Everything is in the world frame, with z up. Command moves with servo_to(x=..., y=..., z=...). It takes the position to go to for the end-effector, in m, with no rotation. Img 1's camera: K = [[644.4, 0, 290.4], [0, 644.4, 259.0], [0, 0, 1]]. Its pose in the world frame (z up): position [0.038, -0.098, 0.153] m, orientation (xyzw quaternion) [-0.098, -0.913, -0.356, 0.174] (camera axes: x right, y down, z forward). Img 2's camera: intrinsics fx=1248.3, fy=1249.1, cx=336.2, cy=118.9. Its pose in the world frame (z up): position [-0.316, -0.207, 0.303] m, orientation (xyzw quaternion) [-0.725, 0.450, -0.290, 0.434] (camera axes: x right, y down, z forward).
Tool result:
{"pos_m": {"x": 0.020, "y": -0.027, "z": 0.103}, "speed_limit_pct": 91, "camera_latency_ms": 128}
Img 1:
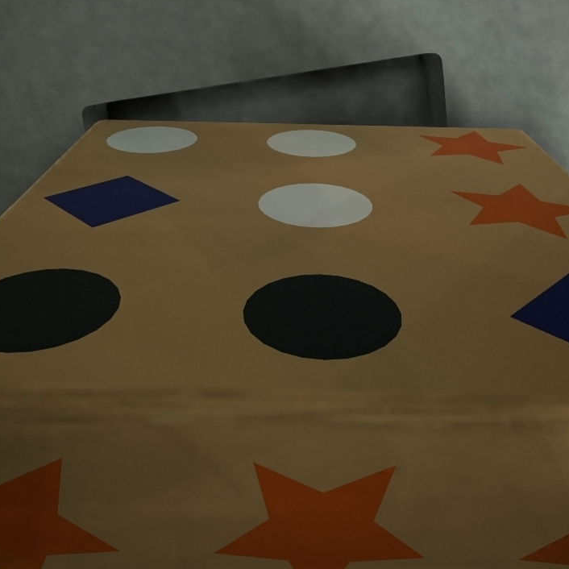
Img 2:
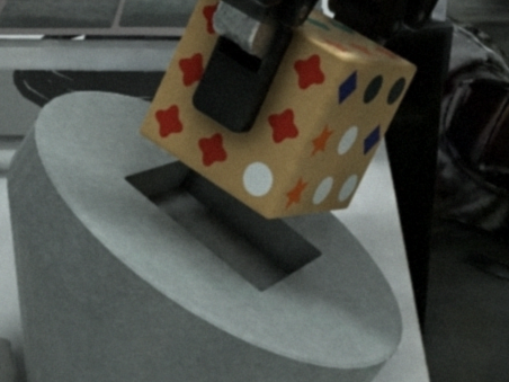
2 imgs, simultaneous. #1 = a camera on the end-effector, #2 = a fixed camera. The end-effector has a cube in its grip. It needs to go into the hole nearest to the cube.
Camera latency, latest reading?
128 ms
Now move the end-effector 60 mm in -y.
servo_to(x=0.020, y=-0.087, z=0.103)
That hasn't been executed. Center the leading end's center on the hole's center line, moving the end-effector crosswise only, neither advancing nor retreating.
servo_to(x=0.022, y=-0.030, z=0.101)
